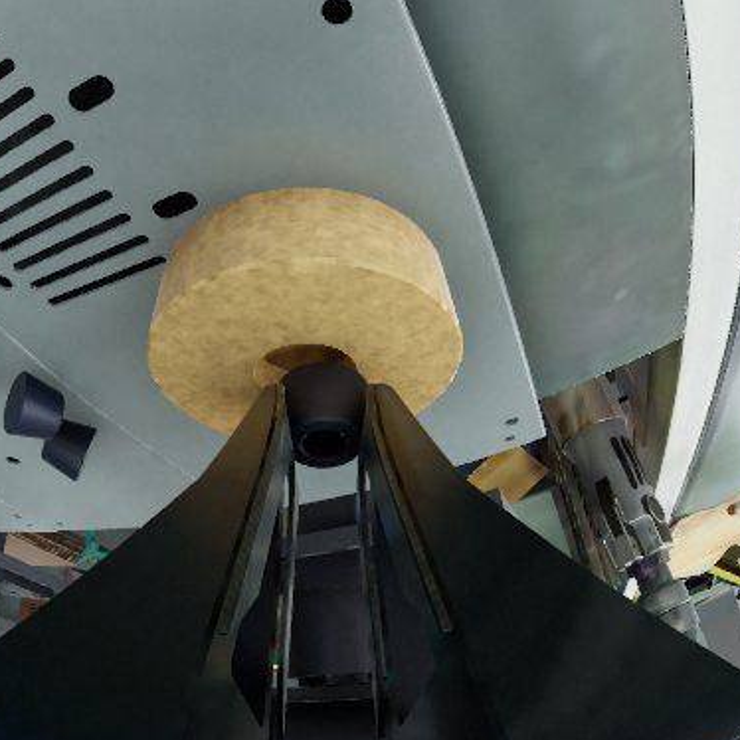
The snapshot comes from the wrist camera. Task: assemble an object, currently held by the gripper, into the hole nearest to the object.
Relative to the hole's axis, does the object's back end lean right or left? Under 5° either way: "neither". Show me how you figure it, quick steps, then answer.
Leading end at (322, 396)
10 mm back along its center line: (323, 434)
If it were straight, that would be at (324, 441)
The difference has a component of 0.8 px left
At about 5.66 px/mm, that's 0.8 / 5.66 = 0.1 mm
Its back end leans asin(0.1 / 10) = 1° that way, so its leading end points right
Answer: neither
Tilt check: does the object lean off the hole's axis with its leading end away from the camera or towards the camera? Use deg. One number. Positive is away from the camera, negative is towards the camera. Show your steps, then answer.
If it were straight, the object would be seen about 57° from end-on
It's seen about 45° from end-on
Its back end leans 57 - 45 = 12° towards the camera, so its leading end points away from the camera
Answer: 12
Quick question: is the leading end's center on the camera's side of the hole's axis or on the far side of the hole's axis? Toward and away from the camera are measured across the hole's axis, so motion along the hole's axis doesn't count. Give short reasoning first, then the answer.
Leading end at (322, 396), hole at (305, 374)
Gap along the axis ≈ 3.1 mm
Pushed straight in, it lands at (321, 382)
Its miss has a component of 8.7 px away from the camera
Scale that way ≈ 2.9 px/mm
Offset = 8.7 / 2.9 = 3.0 mm
Answer: far side
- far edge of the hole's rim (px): (307, 401)
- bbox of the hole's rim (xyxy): [253, 343, 357, 401]
